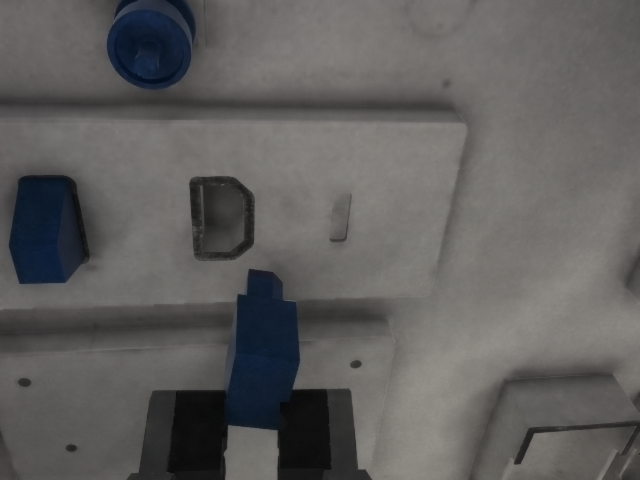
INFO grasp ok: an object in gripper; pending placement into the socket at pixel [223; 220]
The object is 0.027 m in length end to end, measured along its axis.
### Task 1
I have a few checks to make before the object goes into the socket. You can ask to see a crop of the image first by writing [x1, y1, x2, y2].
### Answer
[90, 120, 380, 410]
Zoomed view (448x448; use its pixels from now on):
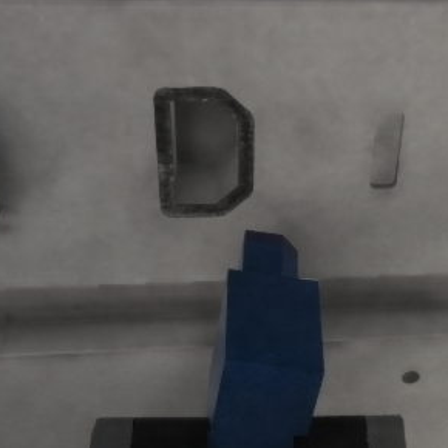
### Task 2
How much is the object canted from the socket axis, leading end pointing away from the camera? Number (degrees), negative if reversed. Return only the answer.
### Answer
0
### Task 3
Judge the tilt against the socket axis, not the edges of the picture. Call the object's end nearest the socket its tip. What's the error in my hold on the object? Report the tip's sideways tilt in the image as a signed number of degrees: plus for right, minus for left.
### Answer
5°
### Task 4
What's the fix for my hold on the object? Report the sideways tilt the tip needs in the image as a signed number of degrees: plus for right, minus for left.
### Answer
-5°
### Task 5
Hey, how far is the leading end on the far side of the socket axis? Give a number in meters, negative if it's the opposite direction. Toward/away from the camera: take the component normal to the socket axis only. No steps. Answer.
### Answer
0.0136
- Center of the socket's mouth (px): [205, 155]
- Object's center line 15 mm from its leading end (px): [259, 352]
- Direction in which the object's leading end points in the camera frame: [-0.04, -0.59, 0.81]
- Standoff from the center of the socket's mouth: 0.0132 m
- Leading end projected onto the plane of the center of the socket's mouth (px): [259, 224]
